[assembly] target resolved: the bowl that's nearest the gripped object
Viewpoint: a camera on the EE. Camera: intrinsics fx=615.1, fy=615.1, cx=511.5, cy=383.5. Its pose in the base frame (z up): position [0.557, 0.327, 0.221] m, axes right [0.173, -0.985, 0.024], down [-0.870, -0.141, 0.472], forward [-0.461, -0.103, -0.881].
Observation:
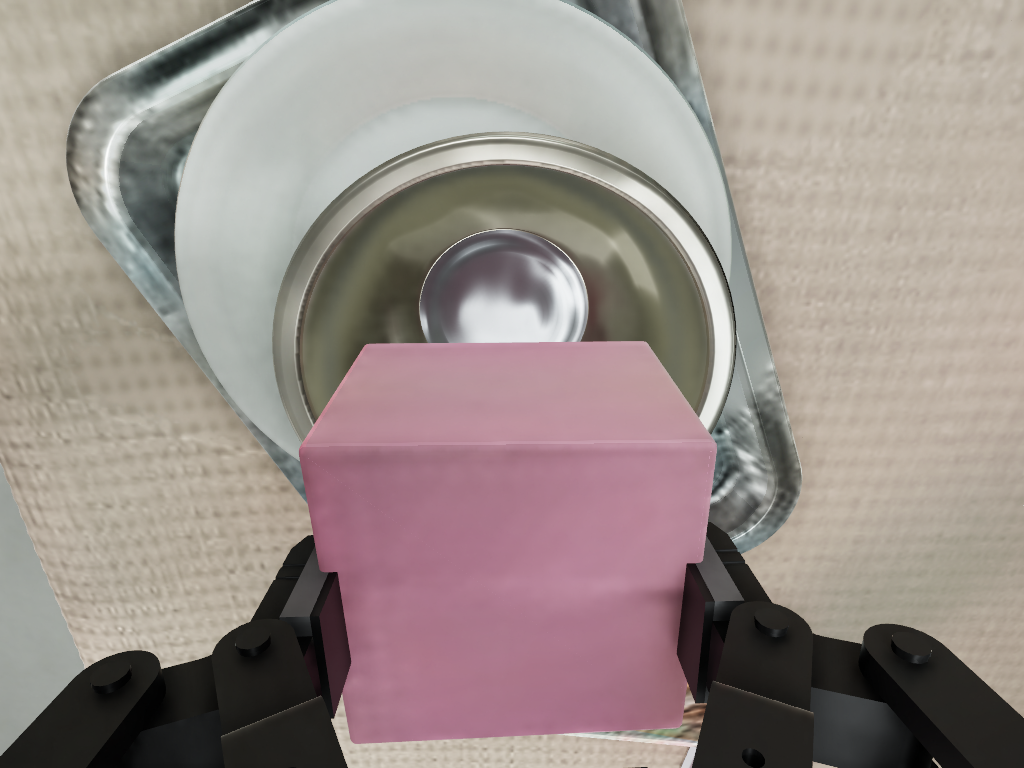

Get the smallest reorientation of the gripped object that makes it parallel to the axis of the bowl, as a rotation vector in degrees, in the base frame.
[1, -6, 0]

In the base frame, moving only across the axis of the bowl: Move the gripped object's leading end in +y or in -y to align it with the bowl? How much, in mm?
2.8 mm +y

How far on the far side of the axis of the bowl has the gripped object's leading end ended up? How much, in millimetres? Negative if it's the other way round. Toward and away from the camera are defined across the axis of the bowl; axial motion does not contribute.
13.5

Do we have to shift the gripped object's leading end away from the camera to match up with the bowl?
no

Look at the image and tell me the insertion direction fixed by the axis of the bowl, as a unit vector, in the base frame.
[0.00, 0.00, -1.00]

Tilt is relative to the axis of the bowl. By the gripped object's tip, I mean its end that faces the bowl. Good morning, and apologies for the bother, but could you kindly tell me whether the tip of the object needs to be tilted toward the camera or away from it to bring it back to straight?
Toward

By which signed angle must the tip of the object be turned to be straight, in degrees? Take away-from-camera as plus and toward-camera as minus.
-5.8°

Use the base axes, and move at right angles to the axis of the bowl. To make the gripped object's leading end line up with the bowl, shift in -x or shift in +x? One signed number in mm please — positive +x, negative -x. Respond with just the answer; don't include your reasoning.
13.2

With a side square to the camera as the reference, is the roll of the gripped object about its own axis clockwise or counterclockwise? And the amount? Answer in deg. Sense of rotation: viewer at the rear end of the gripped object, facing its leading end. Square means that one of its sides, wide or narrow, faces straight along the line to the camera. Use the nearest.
0.3° counterclockwise

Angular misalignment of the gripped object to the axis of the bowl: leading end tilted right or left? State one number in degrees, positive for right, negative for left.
0.3

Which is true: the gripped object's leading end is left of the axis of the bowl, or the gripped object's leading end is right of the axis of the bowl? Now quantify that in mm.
0.1 mm right

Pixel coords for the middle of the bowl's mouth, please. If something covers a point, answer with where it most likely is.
(506,380)

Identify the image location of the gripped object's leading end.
(510,462)

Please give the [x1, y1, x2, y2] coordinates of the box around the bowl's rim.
[294, 160, 714, 538]

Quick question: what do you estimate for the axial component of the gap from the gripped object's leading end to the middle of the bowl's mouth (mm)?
23.0

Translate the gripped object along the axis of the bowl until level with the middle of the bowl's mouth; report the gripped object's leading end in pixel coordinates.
(508,418)
